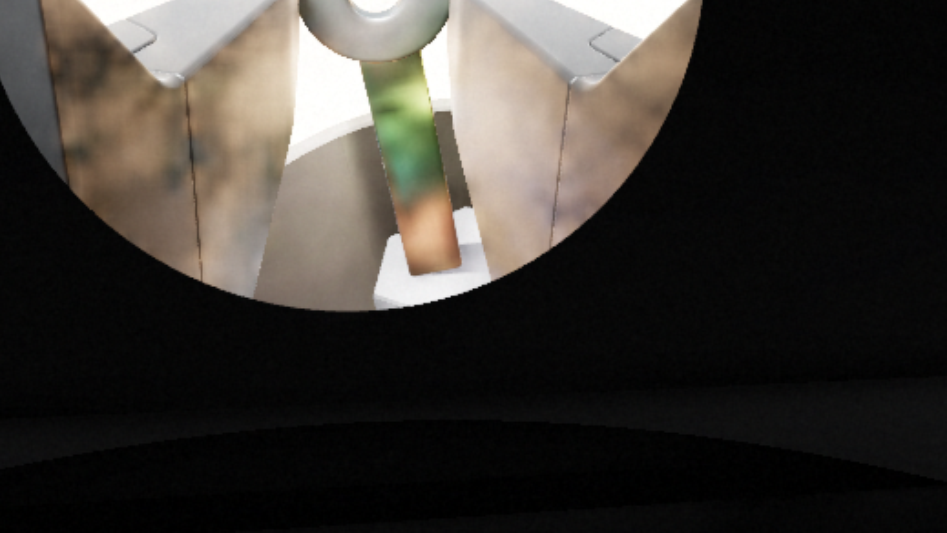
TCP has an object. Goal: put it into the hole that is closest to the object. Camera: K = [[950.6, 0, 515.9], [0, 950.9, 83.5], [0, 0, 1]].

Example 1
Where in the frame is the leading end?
[436, 271]
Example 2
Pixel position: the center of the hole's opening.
[458, 258]
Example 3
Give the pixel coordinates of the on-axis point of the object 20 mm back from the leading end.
[412, 161]
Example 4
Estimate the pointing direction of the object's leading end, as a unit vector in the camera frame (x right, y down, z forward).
[0.13, 0.86, 0.49]
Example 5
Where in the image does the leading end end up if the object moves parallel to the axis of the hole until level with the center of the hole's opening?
[437, 273]
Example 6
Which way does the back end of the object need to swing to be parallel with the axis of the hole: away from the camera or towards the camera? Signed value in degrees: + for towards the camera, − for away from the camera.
-3.0
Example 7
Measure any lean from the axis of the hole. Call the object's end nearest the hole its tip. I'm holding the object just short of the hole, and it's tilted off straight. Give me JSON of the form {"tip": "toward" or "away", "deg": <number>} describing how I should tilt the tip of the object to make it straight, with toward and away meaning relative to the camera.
{"tip": "toward", "deg": 3.0}
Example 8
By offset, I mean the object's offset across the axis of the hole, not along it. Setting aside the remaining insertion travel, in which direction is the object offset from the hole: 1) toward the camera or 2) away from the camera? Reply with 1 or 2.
1
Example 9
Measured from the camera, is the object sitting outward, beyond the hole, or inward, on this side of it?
Inward
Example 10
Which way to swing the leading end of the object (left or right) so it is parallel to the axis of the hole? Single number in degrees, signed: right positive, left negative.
-1.0
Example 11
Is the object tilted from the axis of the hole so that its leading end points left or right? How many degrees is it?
Right, 1.0 deg
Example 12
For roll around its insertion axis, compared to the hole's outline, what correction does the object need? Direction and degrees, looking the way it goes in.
Clockwise 10.4°
